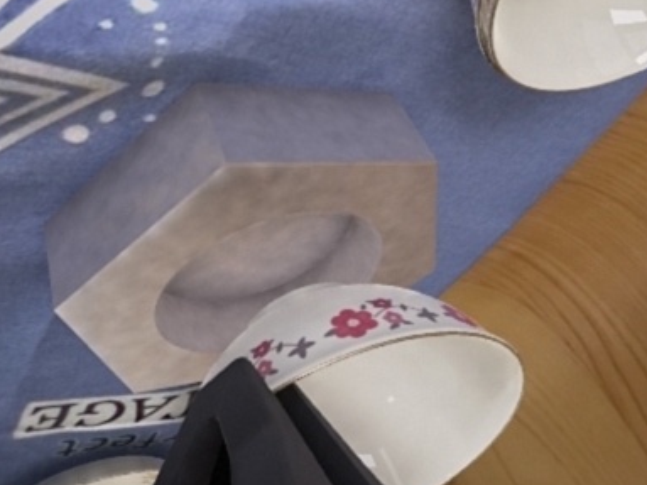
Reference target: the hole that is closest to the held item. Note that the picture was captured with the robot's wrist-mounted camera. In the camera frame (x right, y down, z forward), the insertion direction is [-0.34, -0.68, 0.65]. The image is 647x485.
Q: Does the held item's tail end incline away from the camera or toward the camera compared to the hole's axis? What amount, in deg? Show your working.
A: If it were straight, the held item would be seen about 66° from end-on
It's seen about 57° from end-on
Its tail end leans 66 - 57 = 9° toward the camera, so its leading end points away from the camera
=> toward, 9 degrees
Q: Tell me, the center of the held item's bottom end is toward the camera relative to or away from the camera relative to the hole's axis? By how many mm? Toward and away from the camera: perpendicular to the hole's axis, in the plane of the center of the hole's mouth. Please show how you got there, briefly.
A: Leading end at (305, 329), hole at (273, 288)
Gap along the axis ≈ 33.4 mm
Pushed straight in, it lands at (269, 235)
Its miss has a component of 50.4 px toward the camera
Scale that way ≈ 1.55 px/mm
Offset = 50.4 / 1.55 = 32.5 mm
=> toward, 32.5 mm
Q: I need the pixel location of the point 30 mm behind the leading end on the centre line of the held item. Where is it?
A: (345, 427)
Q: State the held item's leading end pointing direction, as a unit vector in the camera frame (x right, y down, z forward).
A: [-0.33, -0.58, 0.74]
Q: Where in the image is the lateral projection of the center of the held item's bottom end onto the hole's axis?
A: (306, 376)
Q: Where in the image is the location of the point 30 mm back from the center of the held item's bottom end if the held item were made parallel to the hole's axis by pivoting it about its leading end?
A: (346, 434)
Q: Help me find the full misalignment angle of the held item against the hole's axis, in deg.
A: 8 degrees
